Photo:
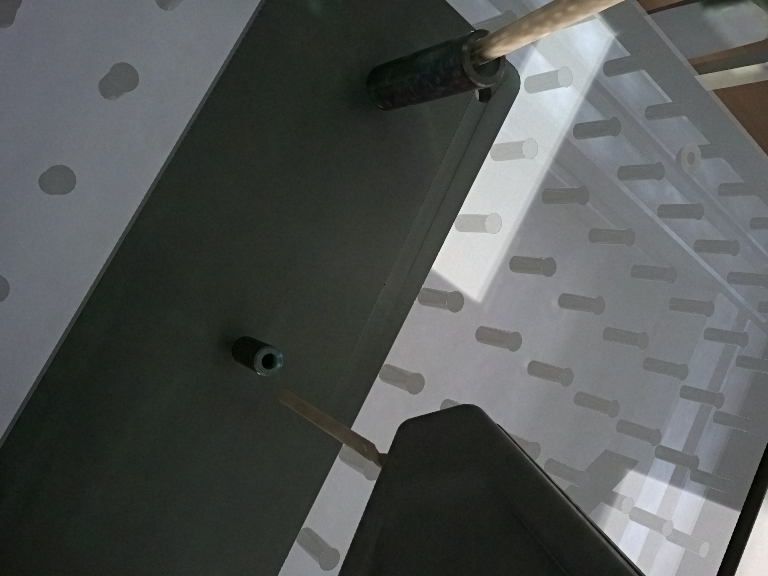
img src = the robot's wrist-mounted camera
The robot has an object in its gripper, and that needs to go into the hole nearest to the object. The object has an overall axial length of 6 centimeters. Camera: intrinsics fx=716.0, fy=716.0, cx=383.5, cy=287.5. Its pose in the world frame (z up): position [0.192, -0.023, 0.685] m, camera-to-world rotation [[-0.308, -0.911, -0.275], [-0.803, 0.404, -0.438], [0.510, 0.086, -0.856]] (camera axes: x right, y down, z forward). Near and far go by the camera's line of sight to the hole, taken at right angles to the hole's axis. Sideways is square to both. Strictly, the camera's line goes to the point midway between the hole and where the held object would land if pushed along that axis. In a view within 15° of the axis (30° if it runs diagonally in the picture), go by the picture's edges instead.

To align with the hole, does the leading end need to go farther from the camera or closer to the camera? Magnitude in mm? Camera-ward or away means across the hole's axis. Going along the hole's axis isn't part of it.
farther, 5.2 mm
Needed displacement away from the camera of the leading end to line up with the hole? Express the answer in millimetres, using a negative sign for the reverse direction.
5.2
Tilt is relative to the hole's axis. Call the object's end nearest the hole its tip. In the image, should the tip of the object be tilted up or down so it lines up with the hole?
down
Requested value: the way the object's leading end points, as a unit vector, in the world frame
[0.03, -0.02, -1.00]
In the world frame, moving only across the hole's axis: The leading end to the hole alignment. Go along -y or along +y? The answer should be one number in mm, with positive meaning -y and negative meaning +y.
6.7
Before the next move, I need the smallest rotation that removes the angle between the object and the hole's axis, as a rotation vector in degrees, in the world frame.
[1, 2, 0]
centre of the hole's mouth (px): (269, 361)
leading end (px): (282, 395)
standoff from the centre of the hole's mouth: 23.3 mm
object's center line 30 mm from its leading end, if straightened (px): (366, 441)
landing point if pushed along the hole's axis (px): (238, 370)
